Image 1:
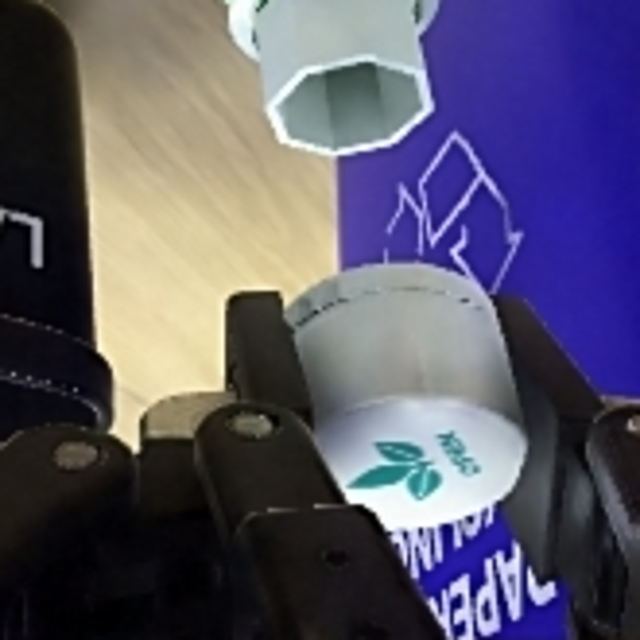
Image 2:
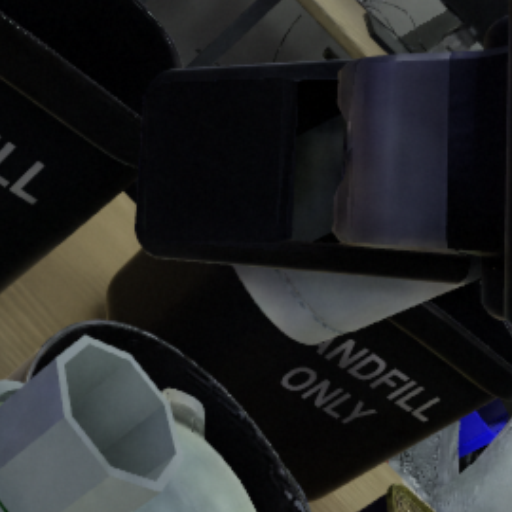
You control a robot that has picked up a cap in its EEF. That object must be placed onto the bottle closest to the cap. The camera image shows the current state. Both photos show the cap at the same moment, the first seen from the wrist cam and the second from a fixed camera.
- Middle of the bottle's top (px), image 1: (349, 108)
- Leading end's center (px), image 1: (382, 335)
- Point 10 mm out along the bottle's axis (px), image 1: (358, 165)
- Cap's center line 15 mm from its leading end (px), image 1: (399, 429)
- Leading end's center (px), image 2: (266, 235)
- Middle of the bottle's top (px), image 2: (120, 409)
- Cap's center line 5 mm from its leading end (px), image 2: (300, 219)
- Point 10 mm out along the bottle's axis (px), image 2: (169, 371)
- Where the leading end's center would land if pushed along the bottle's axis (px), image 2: (97, 374)
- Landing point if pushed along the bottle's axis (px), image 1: (350, 131)
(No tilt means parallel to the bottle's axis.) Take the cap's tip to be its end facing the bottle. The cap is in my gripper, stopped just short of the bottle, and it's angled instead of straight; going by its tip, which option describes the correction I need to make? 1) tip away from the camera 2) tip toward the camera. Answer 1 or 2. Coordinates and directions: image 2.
2
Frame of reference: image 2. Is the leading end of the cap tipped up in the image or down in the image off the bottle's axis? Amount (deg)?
13.0° up
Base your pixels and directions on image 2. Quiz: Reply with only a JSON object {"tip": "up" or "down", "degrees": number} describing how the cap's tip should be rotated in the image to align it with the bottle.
{"tip": "down", "degrees": 13.0}
